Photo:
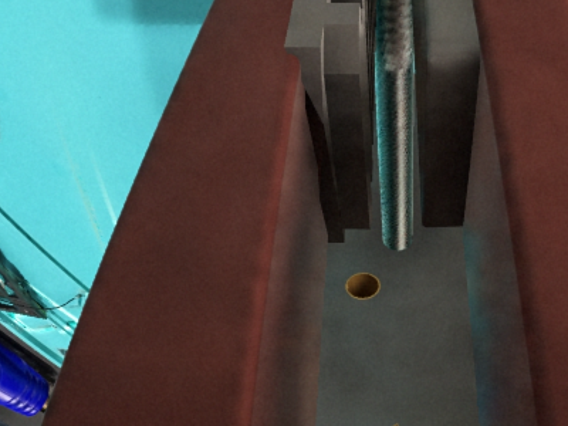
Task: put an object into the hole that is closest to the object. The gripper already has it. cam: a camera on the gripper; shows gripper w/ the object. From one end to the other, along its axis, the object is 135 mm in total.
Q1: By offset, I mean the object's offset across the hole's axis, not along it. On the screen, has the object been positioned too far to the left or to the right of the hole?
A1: It has been positioned too far to the right.

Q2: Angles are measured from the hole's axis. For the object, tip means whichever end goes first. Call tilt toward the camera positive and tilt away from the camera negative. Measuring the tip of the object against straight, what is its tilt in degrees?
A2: -6°

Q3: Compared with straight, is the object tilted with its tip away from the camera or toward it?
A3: It's tilted with its tip away from the camera.
